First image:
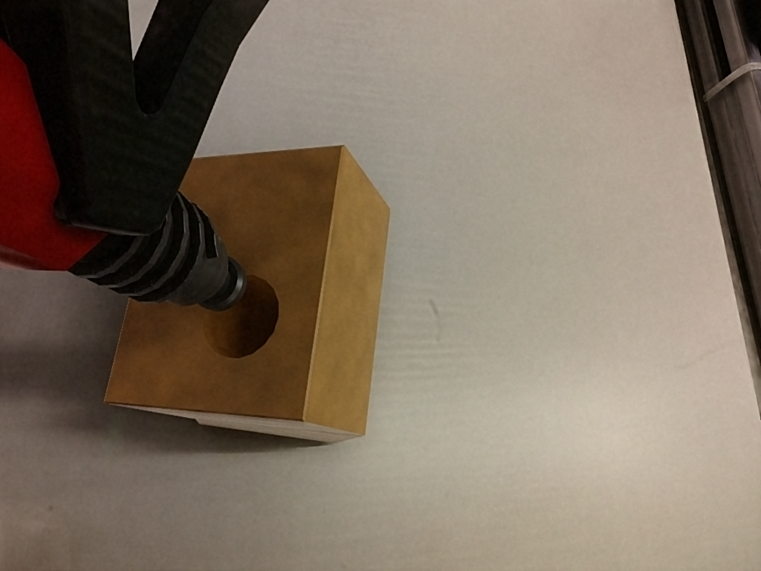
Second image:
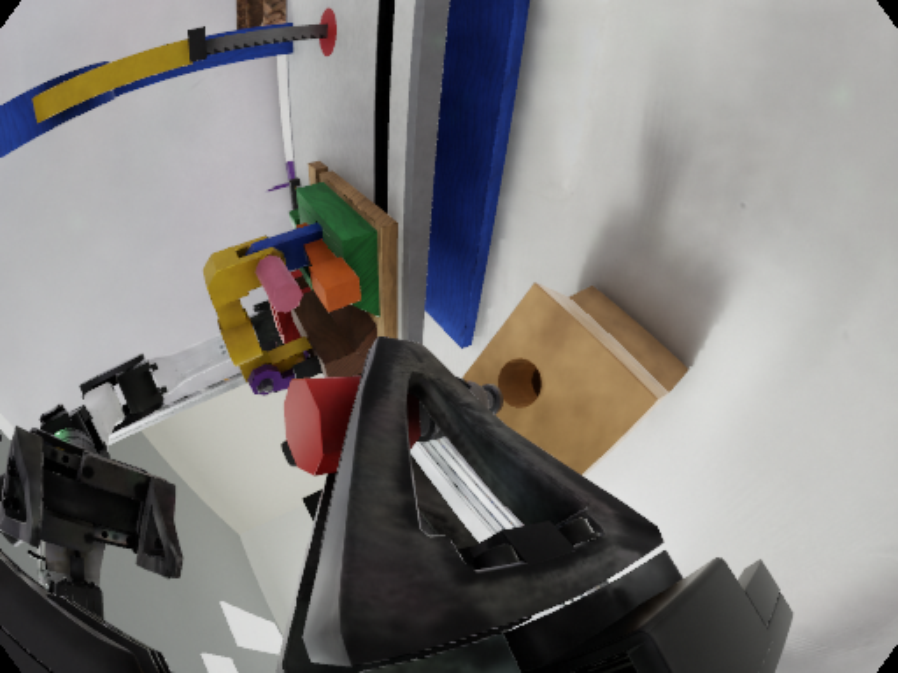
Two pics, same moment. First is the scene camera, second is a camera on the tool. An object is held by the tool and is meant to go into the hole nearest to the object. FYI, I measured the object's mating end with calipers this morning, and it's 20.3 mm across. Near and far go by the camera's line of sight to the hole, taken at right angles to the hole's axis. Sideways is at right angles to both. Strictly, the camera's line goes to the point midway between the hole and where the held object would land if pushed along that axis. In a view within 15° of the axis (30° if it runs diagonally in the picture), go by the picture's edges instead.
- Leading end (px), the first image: (223, 285)
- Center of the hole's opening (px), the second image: (519, 383)

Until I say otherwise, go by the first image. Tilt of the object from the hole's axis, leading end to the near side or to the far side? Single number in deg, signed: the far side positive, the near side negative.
5
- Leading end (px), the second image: (491, 399)
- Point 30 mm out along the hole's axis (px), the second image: (477, 385)
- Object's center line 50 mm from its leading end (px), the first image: (42, 179)

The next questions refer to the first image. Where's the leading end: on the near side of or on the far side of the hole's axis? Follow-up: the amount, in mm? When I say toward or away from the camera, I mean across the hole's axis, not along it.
Near side, 5 mm
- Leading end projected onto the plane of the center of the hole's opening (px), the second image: (513, 396)
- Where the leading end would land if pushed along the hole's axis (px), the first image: (262, 307)
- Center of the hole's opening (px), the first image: (240, 315)
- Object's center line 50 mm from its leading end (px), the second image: (385, 415)
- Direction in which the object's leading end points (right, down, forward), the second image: [0.70, 0.02, 0.71]
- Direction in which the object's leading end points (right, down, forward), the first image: [0.24, 0.29, 0.93]

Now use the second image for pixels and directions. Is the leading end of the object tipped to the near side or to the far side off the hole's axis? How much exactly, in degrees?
Near side, 5°

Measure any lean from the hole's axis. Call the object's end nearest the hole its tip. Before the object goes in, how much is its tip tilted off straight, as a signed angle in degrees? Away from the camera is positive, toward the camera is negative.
-5°
